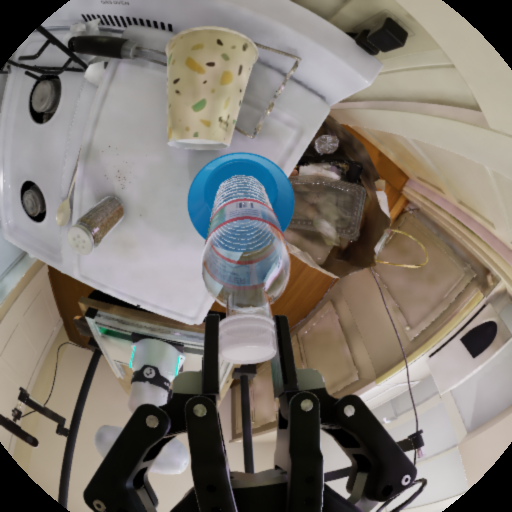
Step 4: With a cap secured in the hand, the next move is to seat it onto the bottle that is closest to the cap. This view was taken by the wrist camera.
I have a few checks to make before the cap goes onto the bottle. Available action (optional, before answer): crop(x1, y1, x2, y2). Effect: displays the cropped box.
crop(180, 280, 280, 380)
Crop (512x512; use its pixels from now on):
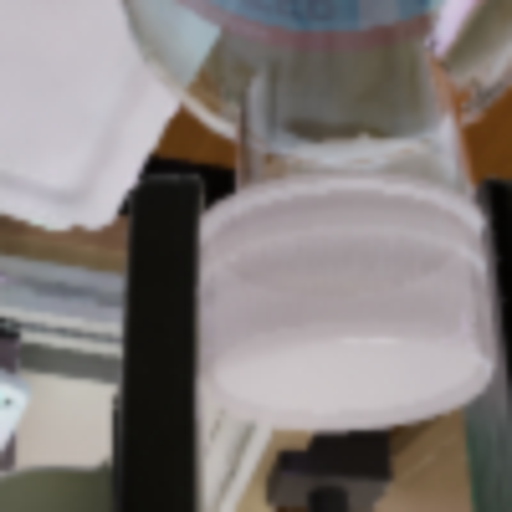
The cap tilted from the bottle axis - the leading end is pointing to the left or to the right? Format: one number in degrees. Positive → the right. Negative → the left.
-0.6
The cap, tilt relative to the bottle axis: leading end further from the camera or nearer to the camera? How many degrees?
9.4° nearer
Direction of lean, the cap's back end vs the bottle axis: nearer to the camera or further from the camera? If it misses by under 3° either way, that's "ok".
Further
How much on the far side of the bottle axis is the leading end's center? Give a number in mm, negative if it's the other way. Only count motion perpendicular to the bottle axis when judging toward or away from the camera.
-5.3
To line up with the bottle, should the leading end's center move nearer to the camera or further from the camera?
Further
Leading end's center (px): (338, 245)
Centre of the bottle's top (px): (356, 215)
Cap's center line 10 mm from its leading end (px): (345, 341)
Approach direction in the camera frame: [-0.07, -0.57, 0.82]
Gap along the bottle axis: 7.7 mm
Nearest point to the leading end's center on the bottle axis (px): (360, 275)
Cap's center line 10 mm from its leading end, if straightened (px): (343, 333)
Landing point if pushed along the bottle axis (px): (336, 184)
